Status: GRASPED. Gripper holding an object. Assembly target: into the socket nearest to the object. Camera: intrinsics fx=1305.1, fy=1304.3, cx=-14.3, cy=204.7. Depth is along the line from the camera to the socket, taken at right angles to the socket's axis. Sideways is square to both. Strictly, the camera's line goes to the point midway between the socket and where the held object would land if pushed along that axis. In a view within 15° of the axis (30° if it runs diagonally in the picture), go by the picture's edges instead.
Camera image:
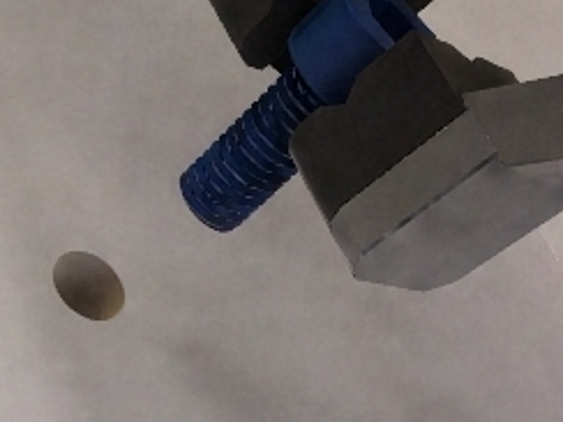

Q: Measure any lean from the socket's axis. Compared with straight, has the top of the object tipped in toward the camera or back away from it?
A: It has tipped 9 degrees back away from the camera.

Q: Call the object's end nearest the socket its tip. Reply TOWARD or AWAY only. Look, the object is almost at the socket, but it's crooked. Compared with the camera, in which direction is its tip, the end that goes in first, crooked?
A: TOWARD

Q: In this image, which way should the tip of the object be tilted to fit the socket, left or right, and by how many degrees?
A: Right, 4 degrees

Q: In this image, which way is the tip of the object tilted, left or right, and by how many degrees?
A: Left, 4 degrees

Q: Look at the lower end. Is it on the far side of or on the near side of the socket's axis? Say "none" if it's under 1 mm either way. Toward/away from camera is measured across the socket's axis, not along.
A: far side

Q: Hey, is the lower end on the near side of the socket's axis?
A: no
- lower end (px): [206, 203]
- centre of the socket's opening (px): [89, 284]
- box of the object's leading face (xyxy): [176, 172, 236, 234]
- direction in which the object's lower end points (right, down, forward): [-0.54, 0.58, 0.61]
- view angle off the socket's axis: 45 degrees
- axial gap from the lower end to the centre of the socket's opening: 1.49 cm
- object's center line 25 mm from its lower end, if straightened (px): [348, 50]
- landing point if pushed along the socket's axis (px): [138, 276]
